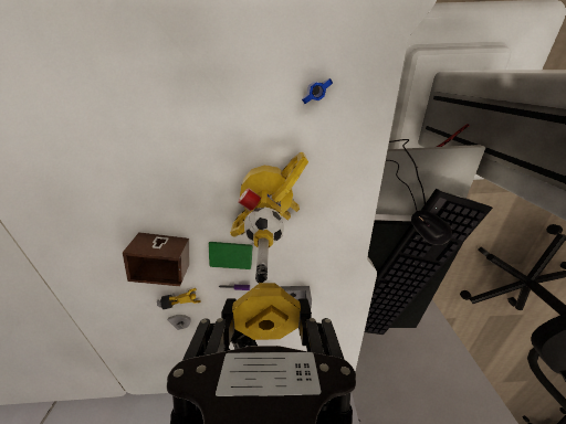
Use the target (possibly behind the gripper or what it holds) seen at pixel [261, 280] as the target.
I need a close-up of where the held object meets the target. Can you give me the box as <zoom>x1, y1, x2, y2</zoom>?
<zoom>200, 240, 320, 360</zoom>
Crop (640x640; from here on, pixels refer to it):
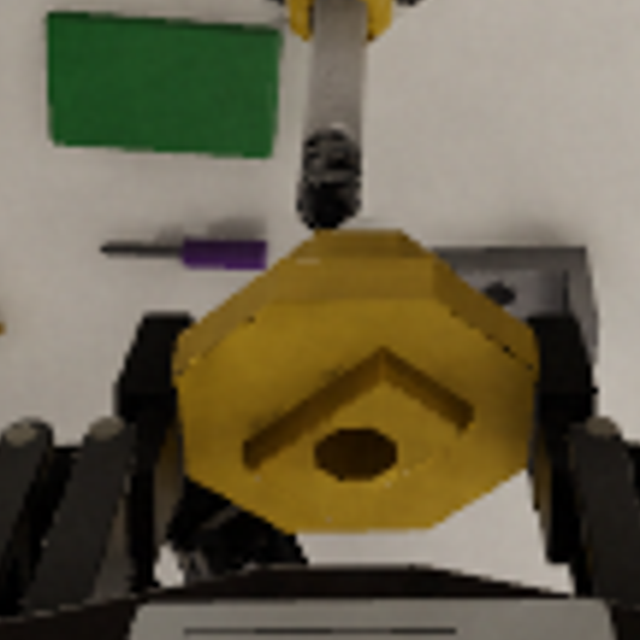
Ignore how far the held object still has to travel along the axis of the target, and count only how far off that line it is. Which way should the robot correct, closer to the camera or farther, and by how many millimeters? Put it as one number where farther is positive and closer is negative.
-3.0 mm
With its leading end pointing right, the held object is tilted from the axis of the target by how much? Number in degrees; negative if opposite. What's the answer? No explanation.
0
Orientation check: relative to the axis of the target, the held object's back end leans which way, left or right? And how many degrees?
0°
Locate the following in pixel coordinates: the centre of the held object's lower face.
(360, 296)
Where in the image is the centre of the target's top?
(327, 219)
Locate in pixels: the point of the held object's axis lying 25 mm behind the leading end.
(356, 444)
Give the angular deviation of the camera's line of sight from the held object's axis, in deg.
48°
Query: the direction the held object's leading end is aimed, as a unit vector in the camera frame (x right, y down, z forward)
[-0.04, -0.49, 0.87]
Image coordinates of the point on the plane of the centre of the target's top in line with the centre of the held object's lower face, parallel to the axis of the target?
(361, 234)
